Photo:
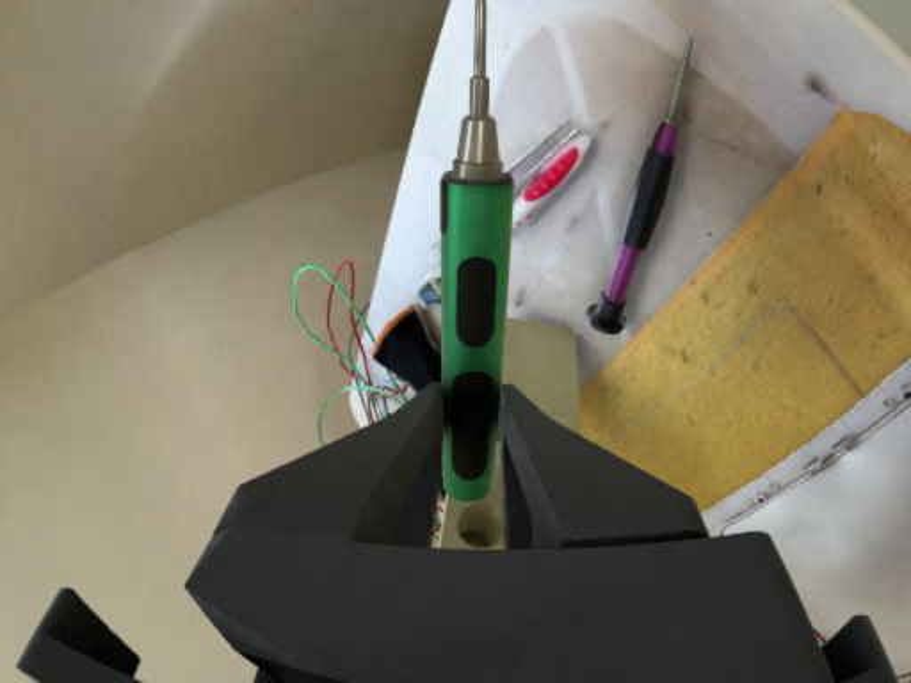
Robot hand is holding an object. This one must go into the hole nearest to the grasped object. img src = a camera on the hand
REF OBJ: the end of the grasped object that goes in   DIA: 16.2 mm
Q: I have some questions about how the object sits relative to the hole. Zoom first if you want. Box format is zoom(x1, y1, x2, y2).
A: zoom(340, 330, 600, 590)
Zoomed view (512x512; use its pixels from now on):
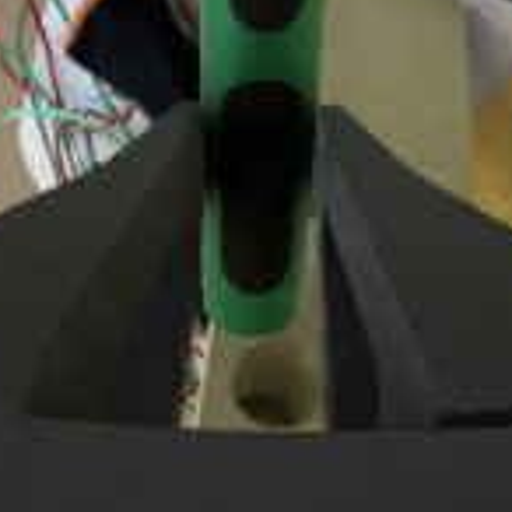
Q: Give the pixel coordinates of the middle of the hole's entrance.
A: [278, 383]
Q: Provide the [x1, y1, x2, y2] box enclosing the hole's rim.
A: [230, 339, 326, 428]
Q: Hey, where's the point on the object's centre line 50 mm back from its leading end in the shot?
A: [261, 47]
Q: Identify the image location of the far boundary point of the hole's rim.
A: [291, 341]
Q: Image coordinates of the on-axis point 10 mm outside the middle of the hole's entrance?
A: [286, 363]
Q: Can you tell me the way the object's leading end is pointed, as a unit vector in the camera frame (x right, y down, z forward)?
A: [-0.01, 0.86, 0.52]
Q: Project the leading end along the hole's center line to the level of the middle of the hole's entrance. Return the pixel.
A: [233, 370]
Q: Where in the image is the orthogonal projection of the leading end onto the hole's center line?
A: [304, 318]
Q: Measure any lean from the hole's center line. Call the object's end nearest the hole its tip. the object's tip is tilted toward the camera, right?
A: yes
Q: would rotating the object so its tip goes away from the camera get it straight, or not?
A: yes
